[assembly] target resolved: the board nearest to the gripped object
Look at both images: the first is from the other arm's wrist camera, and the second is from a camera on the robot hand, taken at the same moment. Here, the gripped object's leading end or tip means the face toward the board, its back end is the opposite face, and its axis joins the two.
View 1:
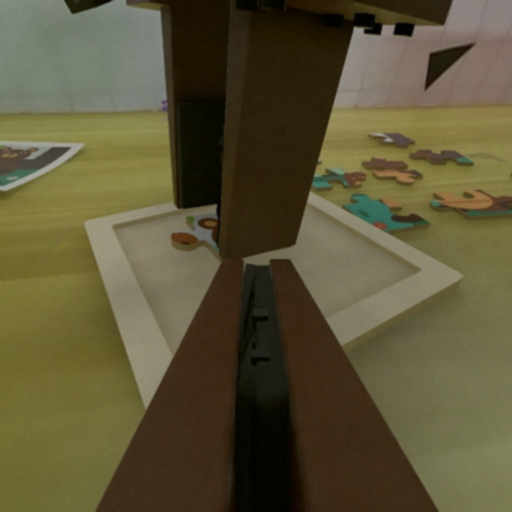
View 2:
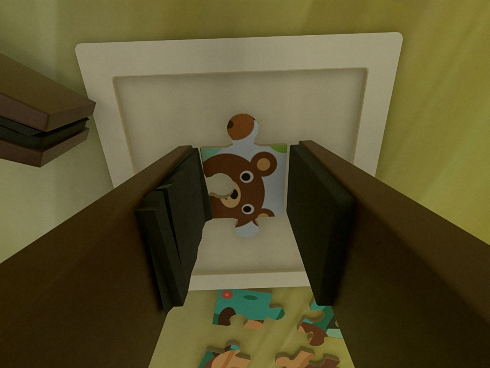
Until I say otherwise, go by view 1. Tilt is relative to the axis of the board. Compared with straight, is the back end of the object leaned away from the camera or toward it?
Away from the camera
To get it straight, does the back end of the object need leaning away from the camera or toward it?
Toward the camera
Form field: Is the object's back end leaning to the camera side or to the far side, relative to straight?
The back end leans 2.7° to the far side.
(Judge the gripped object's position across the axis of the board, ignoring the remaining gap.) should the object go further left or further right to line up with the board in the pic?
further right
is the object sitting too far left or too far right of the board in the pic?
too far left
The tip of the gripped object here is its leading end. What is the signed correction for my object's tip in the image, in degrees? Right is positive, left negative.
6.9°
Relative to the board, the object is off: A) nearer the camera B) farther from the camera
A
